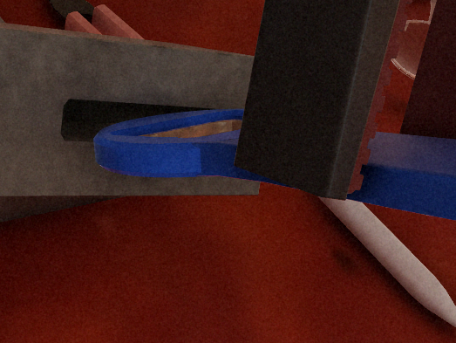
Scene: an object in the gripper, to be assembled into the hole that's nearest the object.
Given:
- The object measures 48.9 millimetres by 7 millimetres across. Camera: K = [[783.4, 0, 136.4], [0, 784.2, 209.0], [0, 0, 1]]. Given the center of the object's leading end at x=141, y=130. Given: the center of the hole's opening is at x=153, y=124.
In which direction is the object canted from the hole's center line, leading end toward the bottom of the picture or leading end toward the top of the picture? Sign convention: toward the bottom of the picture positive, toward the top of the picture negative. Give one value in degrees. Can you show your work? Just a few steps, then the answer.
Leading end at x=141, y=130
50 mm back along its center line: x=279, y=150
If it were straight, that would be at x=271, y=175
The difference has a component of 25.6 px toward the top of the picture
At about 4.99 px/mm, that's 25.6 / 4.99 = 5.1 mm
Its tail end leans asin(5.1 / 50) = 6° that way, so its leading end points toward the bottom of the picture
Answer: 6

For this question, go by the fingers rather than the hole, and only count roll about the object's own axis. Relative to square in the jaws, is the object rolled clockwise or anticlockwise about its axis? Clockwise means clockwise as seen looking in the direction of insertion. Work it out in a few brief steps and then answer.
Across its leading end, its midline runs from x=140, y=117 to x=142, y=144
Square in the fingers, that would run from x=143, y=117 to x=139, y=144
So it's rolled about 17° anticlockwise
Answer: anticlockwise

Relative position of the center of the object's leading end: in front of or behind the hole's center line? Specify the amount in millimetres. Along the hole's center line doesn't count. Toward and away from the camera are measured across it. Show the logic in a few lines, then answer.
Leading end at x=141, y=130, hole at x=153, y=124
Gap along the axis ≈ 0.8 mm
Pushed straight in, it lands at x=140, y=130
Its miss has a component of 10.5 px toward the viewer
Scale that way ≈ 3.25 px/mm
Offset = 10.5 / 3.25 = 3.2 mm
Answer: in front, 3.2 mm

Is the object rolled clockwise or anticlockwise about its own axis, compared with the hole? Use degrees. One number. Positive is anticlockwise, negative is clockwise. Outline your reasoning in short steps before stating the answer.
Across its leading end, its midline runs from x=140, y=117 to x=142, y=144
Matched to the hole, that would run from x=142, y=116 to x=140, y=144
So it's rolled about 11° anticlockwise
Answer: 11
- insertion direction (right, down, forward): [-0.52, -0.26, 0.82]
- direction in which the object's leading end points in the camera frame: [-0.55, -0.16, 0.82]
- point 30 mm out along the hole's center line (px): x=224, y=147
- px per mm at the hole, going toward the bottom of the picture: 3.9
